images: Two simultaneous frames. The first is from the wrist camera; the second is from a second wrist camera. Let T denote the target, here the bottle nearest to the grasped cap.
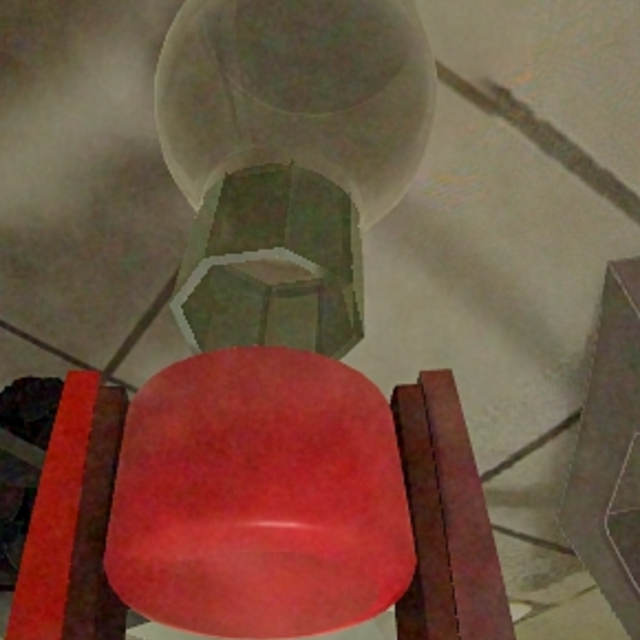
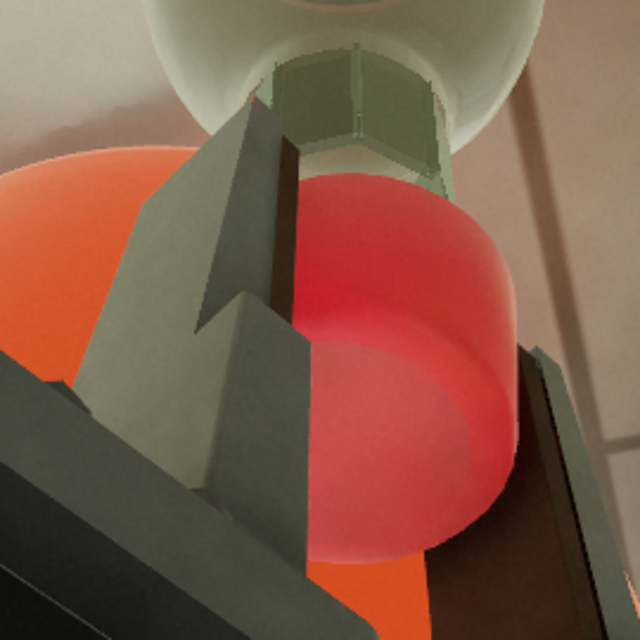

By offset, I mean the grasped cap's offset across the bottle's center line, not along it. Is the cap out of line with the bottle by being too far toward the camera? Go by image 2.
Yes
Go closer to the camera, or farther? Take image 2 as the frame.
Farther.
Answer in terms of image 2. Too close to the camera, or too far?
Too close.
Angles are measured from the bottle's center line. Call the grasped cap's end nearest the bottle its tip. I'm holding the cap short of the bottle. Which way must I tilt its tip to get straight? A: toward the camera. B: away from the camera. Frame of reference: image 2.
A
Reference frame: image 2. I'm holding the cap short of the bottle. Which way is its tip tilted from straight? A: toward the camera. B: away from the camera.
B
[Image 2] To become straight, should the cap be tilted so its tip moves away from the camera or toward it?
It should be tilted so its tip moves toward the camera.
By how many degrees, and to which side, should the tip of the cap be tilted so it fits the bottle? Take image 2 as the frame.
5° to the left
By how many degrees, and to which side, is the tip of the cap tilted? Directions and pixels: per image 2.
5° to the right
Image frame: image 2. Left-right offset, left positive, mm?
-1.7 mm
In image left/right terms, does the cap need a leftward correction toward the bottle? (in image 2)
Yes
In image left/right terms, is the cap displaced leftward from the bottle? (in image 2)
No
